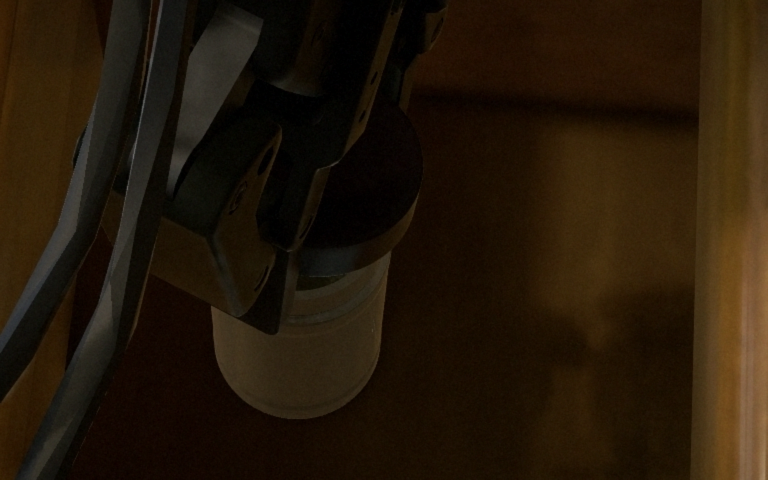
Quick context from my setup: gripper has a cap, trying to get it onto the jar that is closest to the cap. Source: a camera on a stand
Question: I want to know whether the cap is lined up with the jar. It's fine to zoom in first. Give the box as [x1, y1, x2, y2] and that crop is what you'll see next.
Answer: [140, 0, 470, 330]
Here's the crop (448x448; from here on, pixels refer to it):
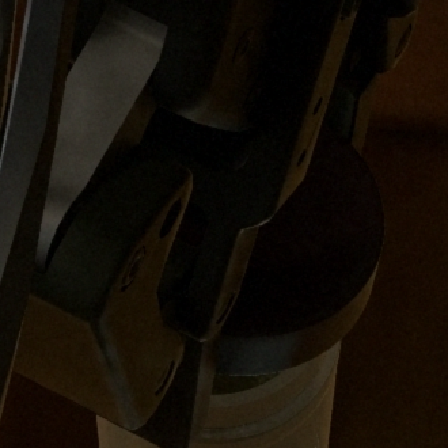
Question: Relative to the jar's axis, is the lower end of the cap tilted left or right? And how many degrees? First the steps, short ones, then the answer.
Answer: Lower end at (232, 253)
10 mm back along its center line: (240, 217)
If it were straight, that would be at (232, 228)
The difference has a component of 8.1 px right
At about 6.65 px/mm, that's 8.1 / 6.65 = 1.2 mm
Its rear end leans asin(1.2 / 10) = 7° that way, so its lower end points left
Final answer: left, 7 degrees
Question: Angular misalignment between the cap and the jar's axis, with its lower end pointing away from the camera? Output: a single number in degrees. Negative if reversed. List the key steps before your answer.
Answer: If it were straight, the cap would be seen about 22° from end-on
It's seen about 34° from end-on
Its rear end leans 34 - 22 = 12° away from the camera, so its lower end points towards the camera
Final answer: -12
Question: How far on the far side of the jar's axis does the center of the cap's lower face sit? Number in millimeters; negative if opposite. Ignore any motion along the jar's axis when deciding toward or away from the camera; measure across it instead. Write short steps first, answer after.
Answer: Lower end at (232, 253), jar at (214, 293)
Gap along the axis ≈ 17.4 mm
Pushed straight on, it lands at (232, 294)
Its miss has a component of 1.3 px towards the camera
Scale that way ≈ 5.86 px/mm
Offset = 1.3 / 5.86 = 0.2 mm
Final answer: -0.2
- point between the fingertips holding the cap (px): (210, 303)
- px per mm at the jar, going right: 6.3
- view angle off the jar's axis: 21 degrees
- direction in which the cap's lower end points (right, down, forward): [-0.14, 0.52, 0.84]
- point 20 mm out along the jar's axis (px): (212, 245)
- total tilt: 13 degrees
